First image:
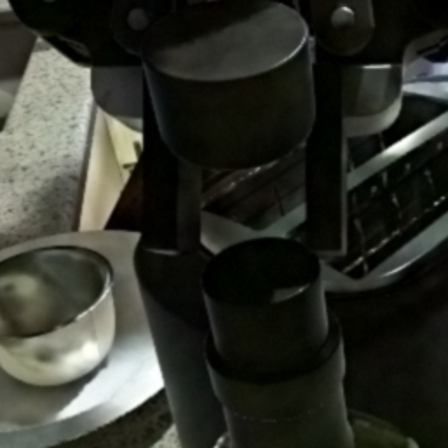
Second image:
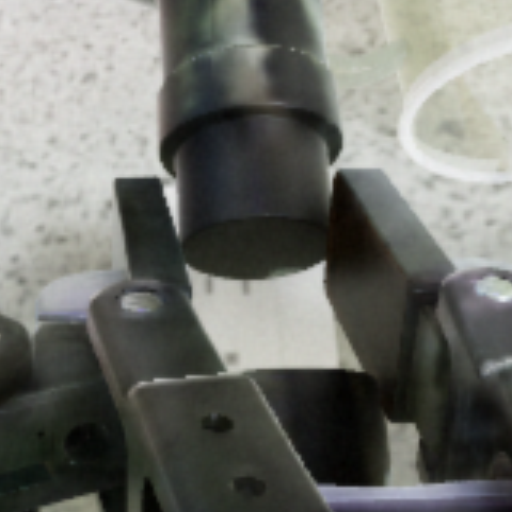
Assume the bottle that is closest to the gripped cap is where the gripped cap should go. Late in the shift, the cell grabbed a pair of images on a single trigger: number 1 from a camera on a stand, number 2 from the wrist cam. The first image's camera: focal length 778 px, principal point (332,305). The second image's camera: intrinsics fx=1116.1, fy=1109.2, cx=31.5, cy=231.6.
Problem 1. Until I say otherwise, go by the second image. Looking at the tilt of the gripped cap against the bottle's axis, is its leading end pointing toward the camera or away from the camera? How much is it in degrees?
9° toward
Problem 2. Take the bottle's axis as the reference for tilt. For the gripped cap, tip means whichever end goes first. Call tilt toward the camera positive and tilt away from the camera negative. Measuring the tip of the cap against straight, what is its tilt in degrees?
+9°
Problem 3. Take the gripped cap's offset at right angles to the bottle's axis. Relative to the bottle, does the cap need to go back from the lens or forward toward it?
Back from the lens, 12.0 mm.
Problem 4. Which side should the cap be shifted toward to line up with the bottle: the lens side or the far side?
the far side
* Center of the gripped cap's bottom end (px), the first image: (239,126)
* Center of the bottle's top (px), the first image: (260,269)
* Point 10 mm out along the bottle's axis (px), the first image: (252,227)
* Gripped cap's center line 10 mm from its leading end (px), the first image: (231,80)
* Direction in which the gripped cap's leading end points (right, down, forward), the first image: [0.05, 0.68, 0.73]
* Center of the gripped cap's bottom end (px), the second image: (268,384)
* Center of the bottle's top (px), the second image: (256,251)
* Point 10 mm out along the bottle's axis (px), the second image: (260,309)
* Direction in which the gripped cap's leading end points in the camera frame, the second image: [-0.02, -0.96, 0.29]
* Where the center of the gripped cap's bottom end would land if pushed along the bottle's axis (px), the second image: (256,218)
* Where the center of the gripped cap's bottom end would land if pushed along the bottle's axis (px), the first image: (258,237)
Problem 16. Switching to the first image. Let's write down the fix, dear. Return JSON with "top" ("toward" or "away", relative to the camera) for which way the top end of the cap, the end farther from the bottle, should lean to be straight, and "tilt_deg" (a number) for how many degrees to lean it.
{"top": "away", "tilt_deg": 9}
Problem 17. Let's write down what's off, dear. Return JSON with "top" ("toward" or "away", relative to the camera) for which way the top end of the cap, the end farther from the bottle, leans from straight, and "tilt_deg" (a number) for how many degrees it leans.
{"top": "toward", "tilt_deg": 9}
